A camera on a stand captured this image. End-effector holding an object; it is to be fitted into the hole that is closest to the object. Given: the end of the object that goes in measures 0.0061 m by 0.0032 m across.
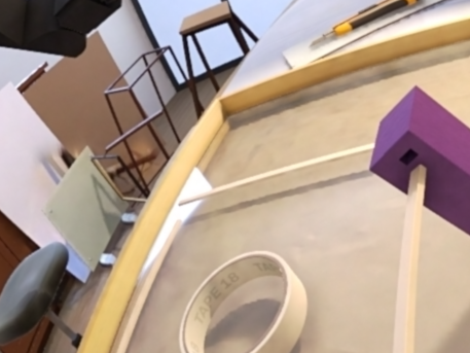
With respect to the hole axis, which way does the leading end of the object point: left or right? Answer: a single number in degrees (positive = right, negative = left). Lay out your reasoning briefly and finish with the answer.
Leading end at [418, 170]
50 mm back along its center line: [409, 272]
If it were straight, that would be at [411, 272]
The difference has a component of 1.9 px left
At about 3.24 px/mm, that's 1.9 / 3.24 = 0.6 mm
Its tail end leans asin(0.6 / 50) = 1° that way, so its leading end points right
=> 1

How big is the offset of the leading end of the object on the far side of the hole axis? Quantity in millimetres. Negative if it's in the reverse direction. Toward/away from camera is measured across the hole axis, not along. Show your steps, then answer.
Leading end at [418, 170], hole at [408, 157]
Gap along the axis ≈ 1.4 mm
Pushed straight in, it lands at [418, 168]
Its miss has a component of 10.2 px farther from the camera
Scale that way ≈ 2.1 px/mm
Offset = 10.2 / 2.1 = 4.9 mm
=> 4.9

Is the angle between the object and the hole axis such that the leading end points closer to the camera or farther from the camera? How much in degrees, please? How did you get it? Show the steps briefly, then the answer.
If it were straight, the object would be seen about 38° from end-on
It's seen about 38° from end-on
Its tail end leans 38 - 38 = 0°
=> 0°
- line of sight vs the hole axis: 37°
